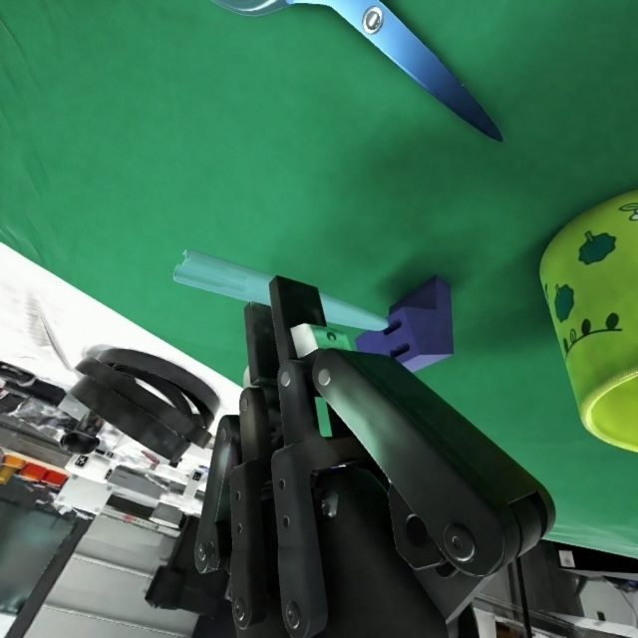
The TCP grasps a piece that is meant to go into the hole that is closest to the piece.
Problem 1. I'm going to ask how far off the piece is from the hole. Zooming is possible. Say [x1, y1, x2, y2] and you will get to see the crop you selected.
[330, 280, 430, 380]
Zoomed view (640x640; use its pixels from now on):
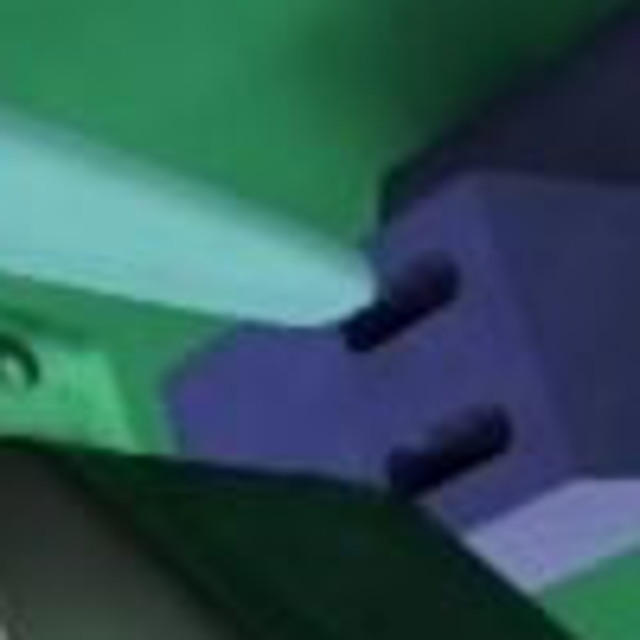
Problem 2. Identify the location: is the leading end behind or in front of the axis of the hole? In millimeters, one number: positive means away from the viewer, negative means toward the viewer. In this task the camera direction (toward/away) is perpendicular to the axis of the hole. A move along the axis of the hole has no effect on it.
0.7
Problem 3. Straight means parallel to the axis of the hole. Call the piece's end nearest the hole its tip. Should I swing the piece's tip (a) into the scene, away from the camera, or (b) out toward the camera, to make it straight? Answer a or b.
b
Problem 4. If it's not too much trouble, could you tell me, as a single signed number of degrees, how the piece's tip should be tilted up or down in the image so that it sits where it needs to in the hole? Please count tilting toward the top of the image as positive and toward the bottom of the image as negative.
+9.4°
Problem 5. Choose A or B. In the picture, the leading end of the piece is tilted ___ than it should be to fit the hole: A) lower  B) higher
A
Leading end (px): (360, 298)
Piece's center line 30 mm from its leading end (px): (113, 224)
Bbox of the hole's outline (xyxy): [340, 249, 458, 355]
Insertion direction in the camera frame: [0.83, 0.05, 0.56]
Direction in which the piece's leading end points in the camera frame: [0.78, 0.21, 0.59]
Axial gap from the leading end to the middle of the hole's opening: 4.0 mm
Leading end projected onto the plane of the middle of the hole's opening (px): (392, 299)
